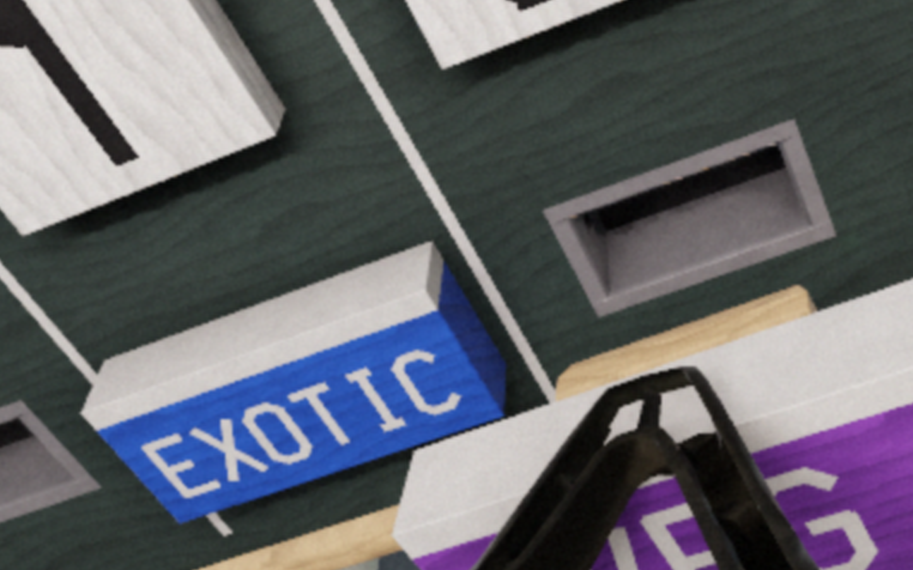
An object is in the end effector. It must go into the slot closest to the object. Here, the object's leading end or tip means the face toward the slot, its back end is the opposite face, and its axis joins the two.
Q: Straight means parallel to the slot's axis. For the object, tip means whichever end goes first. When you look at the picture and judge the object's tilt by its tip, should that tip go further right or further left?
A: The tip should go further left.

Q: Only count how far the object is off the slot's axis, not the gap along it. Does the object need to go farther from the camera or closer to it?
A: Farther from the camera, by 11.0 mm.

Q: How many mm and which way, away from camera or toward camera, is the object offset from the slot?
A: 11.0 mm toward the camera.

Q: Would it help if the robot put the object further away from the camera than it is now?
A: Yes

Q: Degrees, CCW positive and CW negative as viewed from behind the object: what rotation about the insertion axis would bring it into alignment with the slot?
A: -5°

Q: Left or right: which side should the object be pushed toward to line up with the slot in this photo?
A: right

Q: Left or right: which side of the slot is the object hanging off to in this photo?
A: left

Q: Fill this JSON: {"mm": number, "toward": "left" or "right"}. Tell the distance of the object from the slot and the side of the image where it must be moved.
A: {"mm": 1.7, "toward": "right"}
